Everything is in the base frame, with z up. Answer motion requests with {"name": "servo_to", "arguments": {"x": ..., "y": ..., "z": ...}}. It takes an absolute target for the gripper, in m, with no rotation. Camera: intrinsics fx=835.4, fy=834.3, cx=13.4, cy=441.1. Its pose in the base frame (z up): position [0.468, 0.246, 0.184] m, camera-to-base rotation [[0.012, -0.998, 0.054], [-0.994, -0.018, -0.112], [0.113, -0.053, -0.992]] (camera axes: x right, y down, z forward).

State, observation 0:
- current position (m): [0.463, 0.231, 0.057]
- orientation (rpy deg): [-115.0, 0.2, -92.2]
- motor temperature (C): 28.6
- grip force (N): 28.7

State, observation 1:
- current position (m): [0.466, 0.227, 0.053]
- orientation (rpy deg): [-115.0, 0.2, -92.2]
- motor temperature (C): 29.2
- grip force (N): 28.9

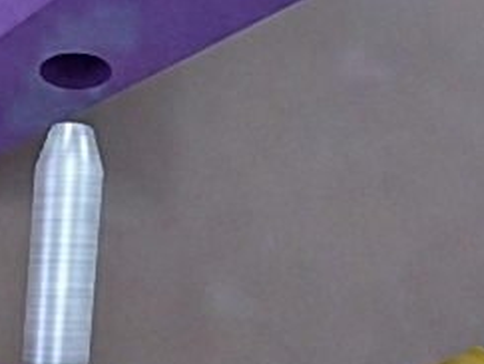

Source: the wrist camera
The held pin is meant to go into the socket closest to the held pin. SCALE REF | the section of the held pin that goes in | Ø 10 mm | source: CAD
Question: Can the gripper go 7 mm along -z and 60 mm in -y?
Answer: {"name": "servo_to", "arguments": {"x": 0.466, "y": 0.167, "z": 0.046}}

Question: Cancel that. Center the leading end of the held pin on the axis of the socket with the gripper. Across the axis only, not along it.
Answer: {"name": "servo_to", "arguments": {"x": 0.466, "y": 0.227, "z": 0.051}}

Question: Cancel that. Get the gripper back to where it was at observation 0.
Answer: {"name": "servo_to", "arguments": {"x": 0.463, "y": 0.231, "z": 0.057}}
